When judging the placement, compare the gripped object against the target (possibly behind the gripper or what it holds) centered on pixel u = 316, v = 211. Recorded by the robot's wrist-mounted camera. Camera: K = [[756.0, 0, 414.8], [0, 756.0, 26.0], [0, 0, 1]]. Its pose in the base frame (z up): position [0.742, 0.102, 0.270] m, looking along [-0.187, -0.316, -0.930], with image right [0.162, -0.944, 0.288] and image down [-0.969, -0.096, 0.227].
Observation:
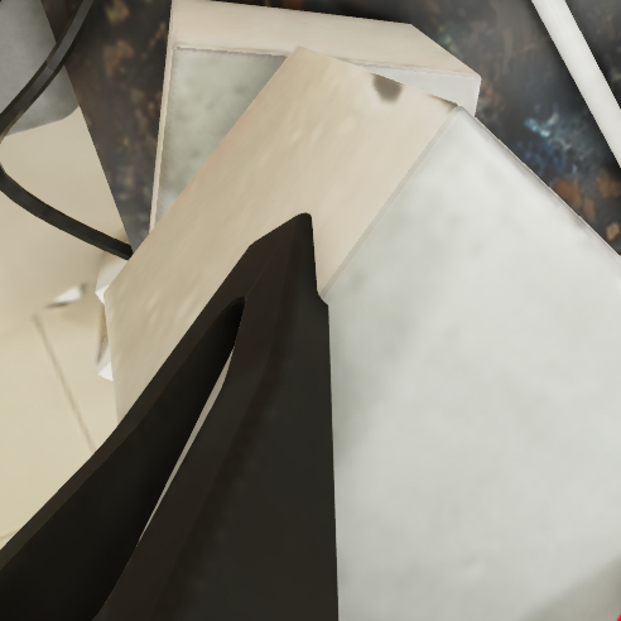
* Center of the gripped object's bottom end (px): x=333, y=252
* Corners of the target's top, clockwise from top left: x=171, y=47, x=484, y=74, x=434, y=344, x=139, y=356
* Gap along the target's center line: 16.2 mm
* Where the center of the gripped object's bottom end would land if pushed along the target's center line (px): x=321, y=221
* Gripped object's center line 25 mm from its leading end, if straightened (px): x=355, y=311

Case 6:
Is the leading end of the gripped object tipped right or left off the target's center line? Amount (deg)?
10 degrees left

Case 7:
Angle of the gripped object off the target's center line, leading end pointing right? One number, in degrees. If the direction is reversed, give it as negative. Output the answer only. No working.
-10

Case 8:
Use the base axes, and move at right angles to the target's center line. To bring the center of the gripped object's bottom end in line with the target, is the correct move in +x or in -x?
+x

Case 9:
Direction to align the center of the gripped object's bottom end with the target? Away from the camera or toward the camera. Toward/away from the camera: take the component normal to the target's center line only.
Toward

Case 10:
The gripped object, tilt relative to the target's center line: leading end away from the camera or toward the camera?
Away

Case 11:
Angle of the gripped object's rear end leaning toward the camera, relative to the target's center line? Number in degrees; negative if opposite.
5

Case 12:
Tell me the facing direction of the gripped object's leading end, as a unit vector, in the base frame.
[-0.16, 0.12, -0.98]

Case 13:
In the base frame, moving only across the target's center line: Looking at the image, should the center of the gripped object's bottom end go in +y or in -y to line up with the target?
+y

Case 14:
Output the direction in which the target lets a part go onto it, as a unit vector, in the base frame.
[0.00, 0.00, -1.00]
